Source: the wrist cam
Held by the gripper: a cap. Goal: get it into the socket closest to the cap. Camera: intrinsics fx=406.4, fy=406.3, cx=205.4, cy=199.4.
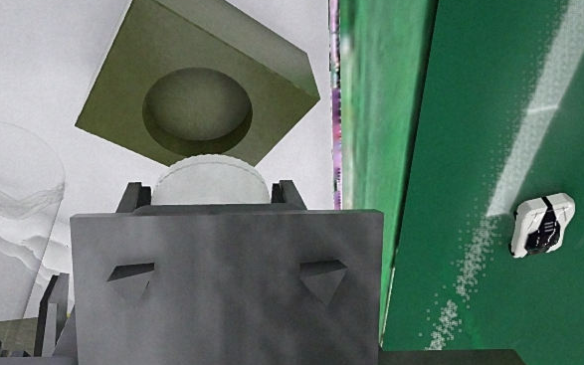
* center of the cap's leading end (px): (210, 197)
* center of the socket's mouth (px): (197, 117)
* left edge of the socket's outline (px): (142, 115)
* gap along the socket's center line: 36.7 mm
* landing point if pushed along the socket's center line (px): (210, 127)
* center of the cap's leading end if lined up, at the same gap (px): (194, 186)
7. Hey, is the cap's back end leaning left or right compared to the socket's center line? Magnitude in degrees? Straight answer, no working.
right, 1°
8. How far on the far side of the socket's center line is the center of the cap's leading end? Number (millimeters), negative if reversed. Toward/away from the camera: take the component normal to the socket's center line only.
5.1
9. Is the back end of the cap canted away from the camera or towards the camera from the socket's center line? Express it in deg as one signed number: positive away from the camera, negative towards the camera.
-1
